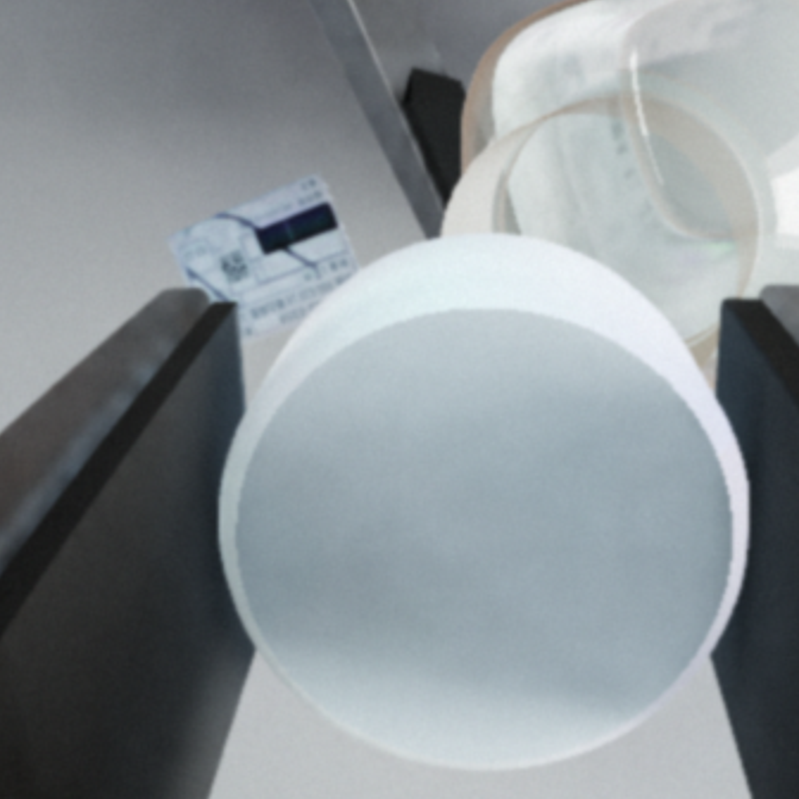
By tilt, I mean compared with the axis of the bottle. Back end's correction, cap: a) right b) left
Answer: b
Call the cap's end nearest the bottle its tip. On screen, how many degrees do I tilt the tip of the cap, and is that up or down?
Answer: 4°, up
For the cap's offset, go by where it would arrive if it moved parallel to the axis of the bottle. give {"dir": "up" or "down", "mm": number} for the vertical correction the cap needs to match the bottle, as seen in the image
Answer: {"dir": "up", "mm": 8.6}
